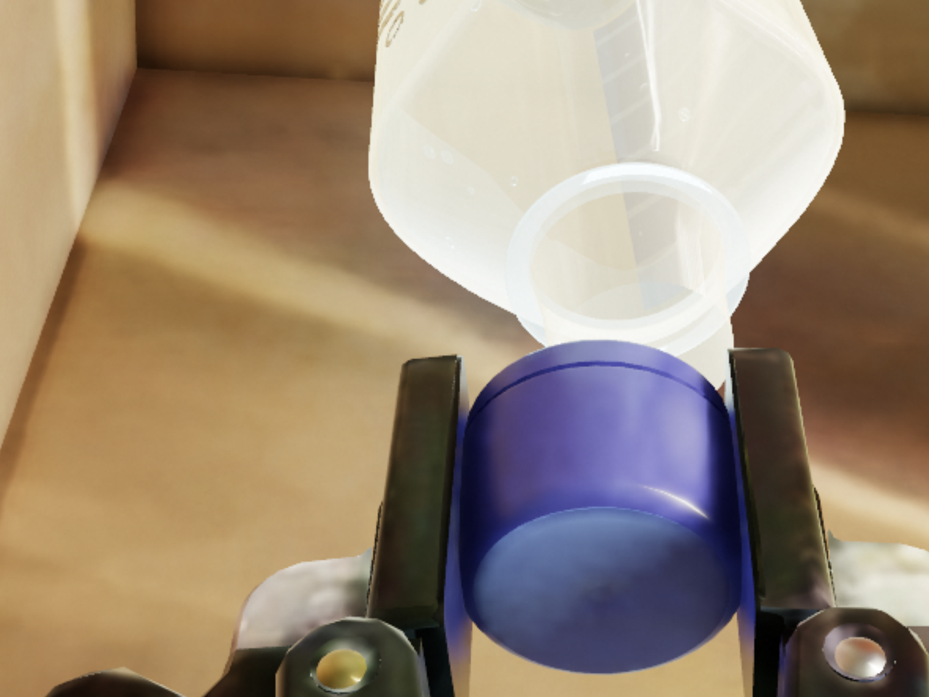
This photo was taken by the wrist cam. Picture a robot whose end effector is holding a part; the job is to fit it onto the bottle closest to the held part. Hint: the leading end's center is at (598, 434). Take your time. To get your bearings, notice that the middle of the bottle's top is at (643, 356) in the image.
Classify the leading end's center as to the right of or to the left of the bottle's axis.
Left
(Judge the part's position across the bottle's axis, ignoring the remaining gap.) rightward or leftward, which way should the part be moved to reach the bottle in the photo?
rightward
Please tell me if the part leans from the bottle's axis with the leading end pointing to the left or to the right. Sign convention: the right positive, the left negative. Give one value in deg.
5
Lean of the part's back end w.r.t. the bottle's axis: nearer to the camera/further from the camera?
Further
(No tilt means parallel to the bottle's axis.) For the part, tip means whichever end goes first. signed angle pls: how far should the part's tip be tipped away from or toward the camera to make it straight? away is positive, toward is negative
+3°
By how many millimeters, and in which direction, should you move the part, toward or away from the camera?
8.8 mm away from the camera
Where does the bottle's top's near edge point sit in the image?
(632, 282)
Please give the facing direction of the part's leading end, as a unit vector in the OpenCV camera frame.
[0.01, -0.60, 0.80]
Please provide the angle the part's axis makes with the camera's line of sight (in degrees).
45
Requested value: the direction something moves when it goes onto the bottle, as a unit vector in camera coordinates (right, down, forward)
[-0.06, -0.55, 0.83]
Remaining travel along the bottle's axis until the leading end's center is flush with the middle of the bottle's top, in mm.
22.6 mm
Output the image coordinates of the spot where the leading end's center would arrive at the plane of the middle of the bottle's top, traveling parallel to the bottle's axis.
(582, 309)
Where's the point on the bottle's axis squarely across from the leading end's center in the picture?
(665, 483)
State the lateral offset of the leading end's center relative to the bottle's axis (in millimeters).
11.0
